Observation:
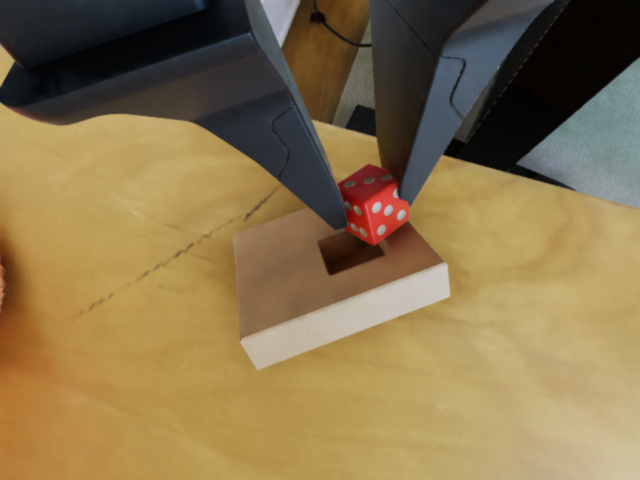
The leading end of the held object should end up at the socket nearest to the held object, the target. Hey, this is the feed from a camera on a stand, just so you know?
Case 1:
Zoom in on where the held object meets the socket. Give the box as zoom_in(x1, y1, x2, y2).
zoom_in(290, 140, 470, 320)
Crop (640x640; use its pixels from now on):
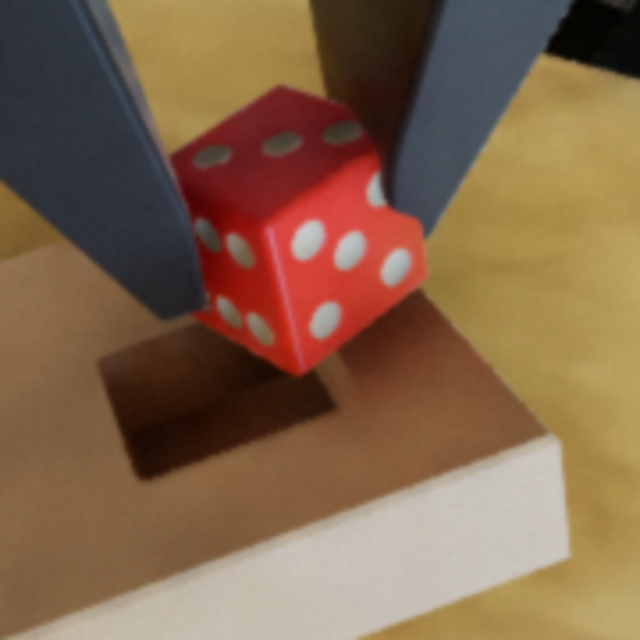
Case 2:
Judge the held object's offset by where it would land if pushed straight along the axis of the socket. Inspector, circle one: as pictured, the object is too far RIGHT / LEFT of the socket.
Right
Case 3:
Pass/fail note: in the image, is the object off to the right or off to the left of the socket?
Off to the right
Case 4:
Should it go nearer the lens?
Yes
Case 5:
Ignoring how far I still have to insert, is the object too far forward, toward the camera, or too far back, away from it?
It's too far back.
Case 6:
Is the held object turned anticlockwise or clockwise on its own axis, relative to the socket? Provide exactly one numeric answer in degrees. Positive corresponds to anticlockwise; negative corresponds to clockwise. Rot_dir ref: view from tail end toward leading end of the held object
24
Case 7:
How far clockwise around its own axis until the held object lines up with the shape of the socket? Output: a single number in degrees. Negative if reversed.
24
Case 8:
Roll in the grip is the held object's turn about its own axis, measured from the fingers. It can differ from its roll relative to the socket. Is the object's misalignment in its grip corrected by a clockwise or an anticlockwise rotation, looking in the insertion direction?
Clockwise
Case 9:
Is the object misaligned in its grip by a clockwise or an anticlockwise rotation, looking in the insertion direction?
Anticlockwise
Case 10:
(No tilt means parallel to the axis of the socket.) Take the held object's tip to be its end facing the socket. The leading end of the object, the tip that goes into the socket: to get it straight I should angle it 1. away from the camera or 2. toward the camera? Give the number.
2
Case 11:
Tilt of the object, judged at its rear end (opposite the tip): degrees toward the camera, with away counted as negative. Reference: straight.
2°
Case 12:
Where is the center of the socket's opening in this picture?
(222, 377)
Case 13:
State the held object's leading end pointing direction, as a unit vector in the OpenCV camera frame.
[0.25, 0.76, 0.59]
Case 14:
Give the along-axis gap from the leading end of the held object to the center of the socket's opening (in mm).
2.0
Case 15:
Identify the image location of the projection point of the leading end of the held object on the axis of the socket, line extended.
(216, 358)
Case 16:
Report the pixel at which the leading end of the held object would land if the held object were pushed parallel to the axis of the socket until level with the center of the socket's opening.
(309, 317)
